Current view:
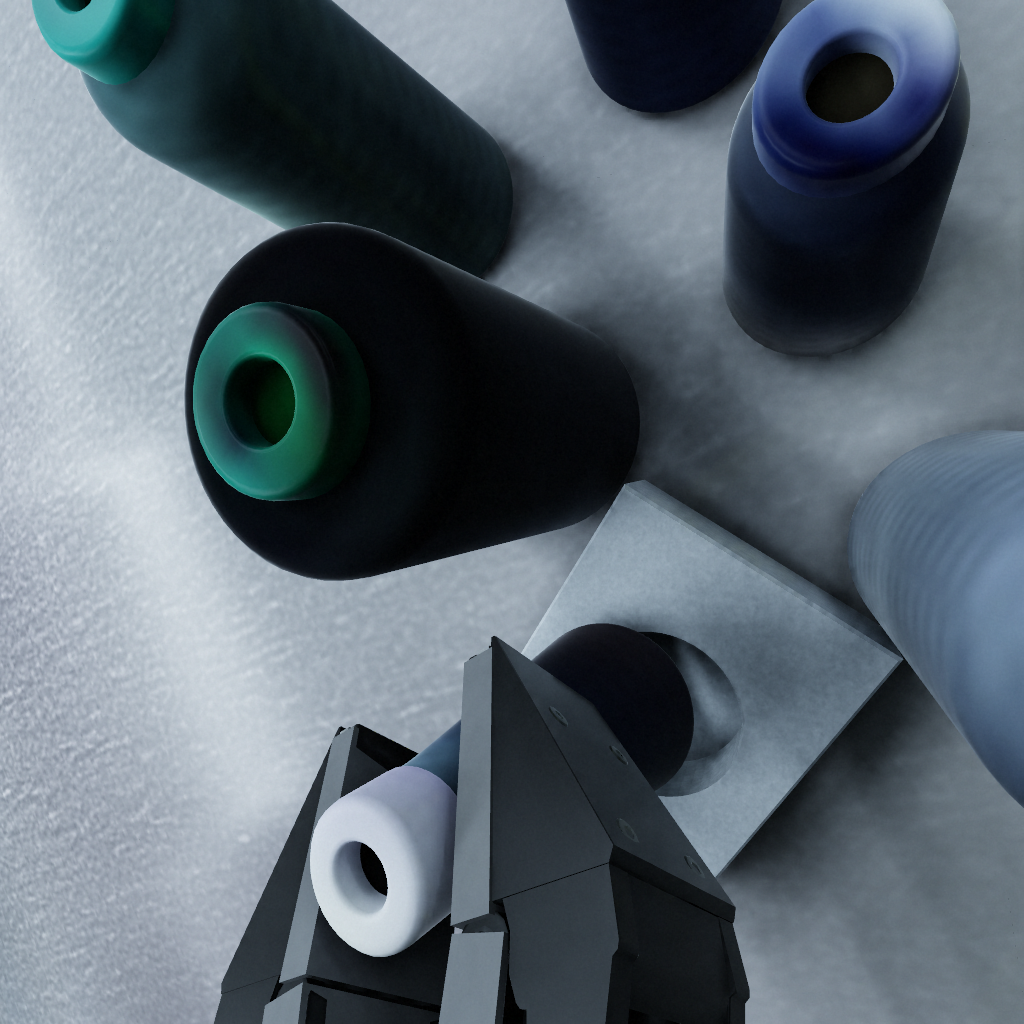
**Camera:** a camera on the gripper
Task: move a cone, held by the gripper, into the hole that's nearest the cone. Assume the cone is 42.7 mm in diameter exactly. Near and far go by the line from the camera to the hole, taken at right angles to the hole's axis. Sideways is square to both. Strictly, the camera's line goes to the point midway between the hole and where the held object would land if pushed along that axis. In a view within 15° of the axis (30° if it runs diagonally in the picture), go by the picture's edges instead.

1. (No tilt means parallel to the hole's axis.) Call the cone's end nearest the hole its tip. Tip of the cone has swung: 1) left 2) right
2

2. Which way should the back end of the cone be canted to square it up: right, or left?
It should be canted right.

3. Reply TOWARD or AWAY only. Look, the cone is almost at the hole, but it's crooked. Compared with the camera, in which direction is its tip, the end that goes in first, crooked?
AWAY

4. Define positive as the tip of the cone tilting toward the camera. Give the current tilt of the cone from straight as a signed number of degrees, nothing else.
-3.2

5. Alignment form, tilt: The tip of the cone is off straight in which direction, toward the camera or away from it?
The tip is off straight by 3.2° away from the camera.

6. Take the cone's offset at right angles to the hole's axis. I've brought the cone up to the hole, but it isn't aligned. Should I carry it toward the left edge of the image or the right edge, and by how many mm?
The right edge, 10 mm
